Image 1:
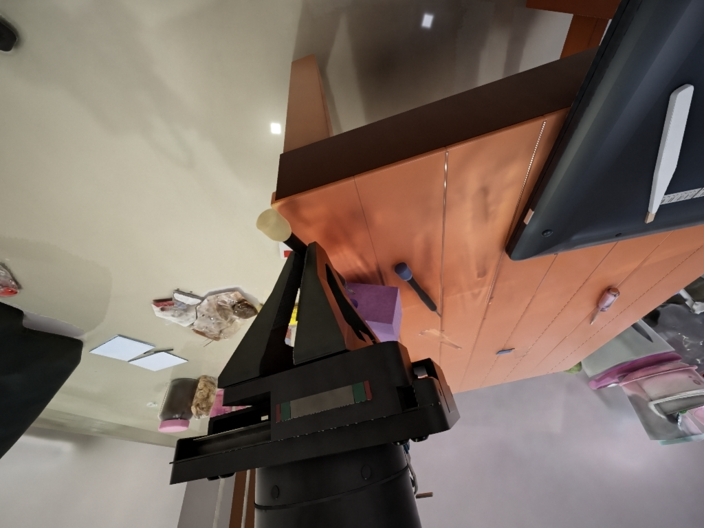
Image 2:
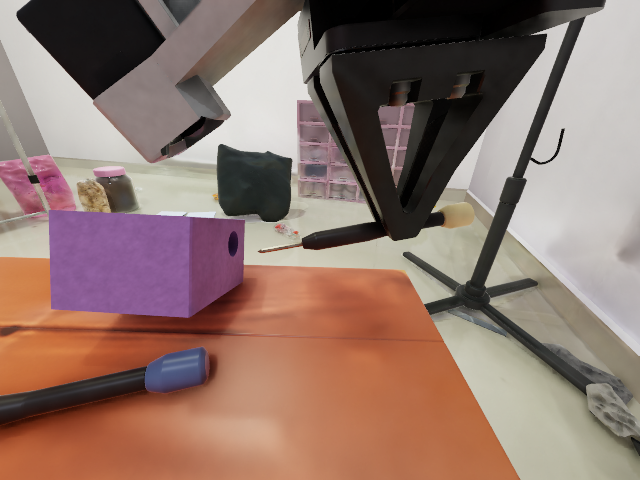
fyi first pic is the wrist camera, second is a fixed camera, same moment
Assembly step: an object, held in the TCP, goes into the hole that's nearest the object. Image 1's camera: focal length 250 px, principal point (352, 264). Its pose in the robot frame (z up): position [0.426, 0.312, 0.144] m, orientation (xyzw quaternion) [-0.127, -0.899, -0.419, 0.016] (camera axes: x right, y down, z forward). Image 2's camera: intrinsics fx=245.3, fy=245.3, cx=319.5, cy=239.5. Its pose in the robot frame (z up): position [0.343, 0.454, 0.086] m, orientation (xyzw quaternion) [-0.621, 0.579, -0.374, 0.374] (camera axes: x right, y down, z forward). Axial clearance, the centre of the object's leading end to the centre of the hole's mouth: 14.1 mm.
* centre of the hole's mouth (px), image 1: (350, 305)
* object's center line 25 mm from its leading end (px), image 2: (307, 242)
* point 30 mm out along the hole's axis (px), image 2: (291, 246)
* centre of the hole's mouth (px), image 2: (233, 243)
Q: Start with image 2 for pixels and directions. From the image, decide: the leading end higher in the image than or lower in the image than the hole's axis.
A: lower
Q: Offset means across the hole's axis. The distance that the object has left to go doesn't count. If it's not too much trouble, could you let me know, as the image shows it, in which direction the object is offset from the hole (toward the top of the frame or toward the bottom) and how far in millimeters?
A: Toward the bottom of the frame, 3 mm
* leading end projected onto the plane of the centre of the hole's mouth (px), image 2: (228, 250)
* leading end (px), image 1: (355, 294)
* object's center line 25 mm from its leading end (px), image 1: (342, 283)
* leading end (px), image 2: (256, 251)
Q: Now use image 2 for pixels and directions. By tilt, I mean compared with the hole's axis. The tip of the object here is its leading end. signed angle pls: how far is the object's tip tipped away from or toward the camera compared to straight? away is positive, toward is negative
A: -7.3°
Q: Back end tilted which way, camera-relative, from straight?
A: Away from the camera.
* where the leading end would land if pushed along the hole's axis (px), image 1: (358, 303)
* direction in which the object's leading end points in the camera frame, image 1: [0.40, 0.43, 0.81]
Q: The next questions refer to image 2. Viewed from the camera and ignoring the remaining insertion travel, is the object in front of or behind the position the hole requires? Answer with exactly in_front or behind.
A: in_front
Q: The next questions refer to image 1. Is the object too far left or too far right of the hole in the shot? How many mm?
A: Right, 7 mm
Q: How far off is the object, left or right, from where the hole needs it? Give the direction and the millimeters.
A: 7 mm right
